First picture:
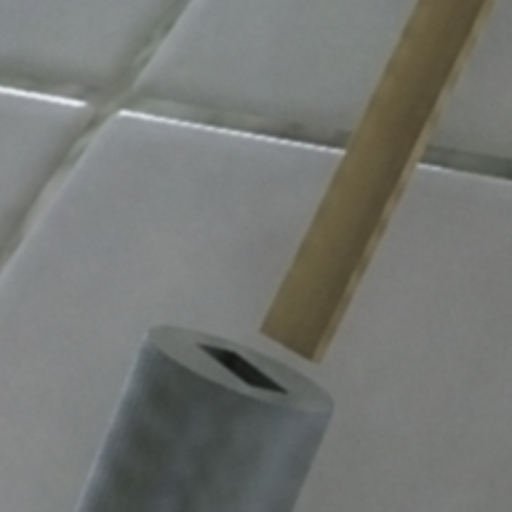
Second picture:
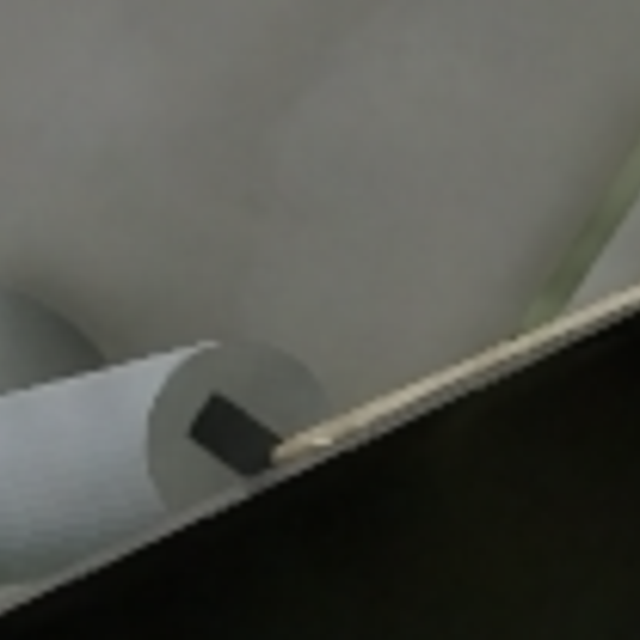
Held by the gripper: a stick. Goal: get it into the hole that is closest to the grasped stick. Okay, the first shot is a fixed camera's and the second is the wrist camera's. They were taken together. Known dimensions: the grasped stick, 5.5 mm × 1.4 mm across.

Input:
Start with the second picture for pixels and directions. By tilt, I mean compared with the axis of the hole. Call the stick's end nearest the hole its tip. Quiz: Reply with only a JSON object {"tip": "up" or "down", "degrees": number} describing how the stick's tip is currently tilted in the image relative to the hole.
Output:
{"tip": "down", "degrees": 7}
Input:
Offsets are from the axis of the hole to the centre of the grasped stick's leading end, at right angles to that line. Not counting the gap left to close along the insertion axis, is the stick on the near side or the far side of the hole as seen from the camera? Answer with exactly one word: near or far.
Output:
far
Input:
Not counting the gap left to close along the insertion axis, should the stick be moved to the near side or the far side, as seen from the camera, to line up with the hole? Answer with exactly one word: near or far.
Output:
near
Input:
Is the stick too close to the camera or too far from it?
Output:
Too far
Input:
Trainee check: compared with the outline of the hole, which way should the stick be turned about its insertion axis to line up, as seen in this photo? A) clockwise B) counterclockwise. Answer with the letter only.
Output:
A
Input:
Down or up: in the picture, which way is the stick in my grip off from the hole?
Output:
down
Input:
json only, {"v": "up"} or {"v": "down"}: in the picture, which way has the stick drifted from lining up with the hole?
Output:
{"v": "down"}
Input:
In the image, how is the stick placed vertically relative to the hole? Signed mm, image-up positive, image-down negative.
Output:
-2.4 mm
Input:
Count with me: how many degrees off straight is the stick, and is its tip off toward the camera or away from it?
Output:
3 degrees, toward the camera.
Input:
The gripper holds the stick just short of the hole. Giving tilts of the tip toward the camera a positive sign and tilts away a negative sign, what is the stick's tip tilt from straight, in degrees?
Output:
+3°
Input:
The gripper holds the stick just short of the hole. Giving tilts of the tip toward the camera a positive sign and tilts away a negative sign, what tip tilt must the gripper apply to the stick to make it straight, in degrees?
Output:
-3°
